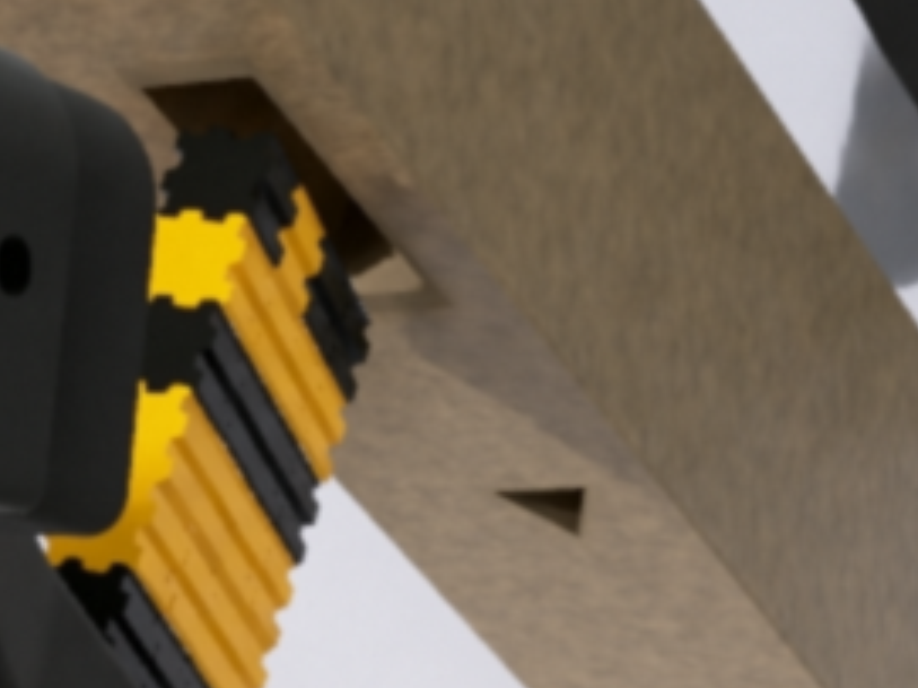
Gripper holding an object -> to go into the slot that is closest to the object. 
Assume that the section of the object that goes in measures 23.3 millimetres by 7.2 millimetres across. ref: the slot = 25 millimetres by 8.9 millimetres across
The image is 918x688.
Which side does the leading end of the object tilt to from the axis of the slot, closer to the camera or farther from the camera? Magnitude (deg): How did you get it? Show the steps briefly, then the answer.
Leading end at (281, 223)
30 mm back along its center line: (150, 618)
If it were straight, that would be at (164, 615)
The difference has a component of 7.9 px farther from the camera
At about 6.54 px/mm, that's 7.9 / 6.54 = 1.2 mm
Its rear end leans asin(1.2 / 30) = 2° that way, so its leading end points closer to the camera
So: 2° closer

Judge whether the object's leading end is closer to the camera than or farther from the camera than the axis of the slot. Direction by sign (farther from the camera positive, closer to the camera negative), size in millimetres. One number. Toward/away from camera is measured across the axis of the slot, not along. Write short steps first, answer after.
Leading end at (281, 223), slot at (287, 191)
Gap along the axis ≈ 2.9 mm
Pushed straight in, it lands at (291, 187)
Its miss has a component of 5.1 px closer to the camera
Scale that way ≈ 7.62 px/mm
Offset = 5.1 / 7.62 = 0.7 mm
So: -0.7

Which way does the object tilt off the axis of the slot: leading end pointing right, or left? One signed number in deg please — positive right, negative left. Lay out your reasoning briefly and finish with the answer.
Leading end at (281, 223)
30 mm back along its center line: (150, 618)
If it were straight, that would be at (164, 615)
The difference has a component of 11.9 px left
At about 15.75 px/mm, that's 11.9 / 15.75 = 0.8 mm
Its rear end leans asin(0.8 / 30) = 2° that way, so its leading end points right
So: +2

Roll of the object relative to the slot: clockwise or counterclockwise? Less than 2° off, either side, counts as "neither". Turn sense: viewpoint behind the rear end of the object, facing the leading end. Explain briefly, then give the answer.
Across its leading end, its midline runs from (233, 218) to (328, 228)
Matched to the slot, that would run from (238, 225) to (324, 222)
So it's rolled about 13° clockwise
So: clockwise
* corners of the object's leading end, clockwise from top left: (181, 121), (279, 131), (374, 319), (282, 308)
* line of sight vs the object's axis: 62°
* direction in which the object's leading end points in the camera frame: [0.25, -0.88, 0.40]
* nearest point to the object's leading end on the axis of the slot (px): (276, 227)
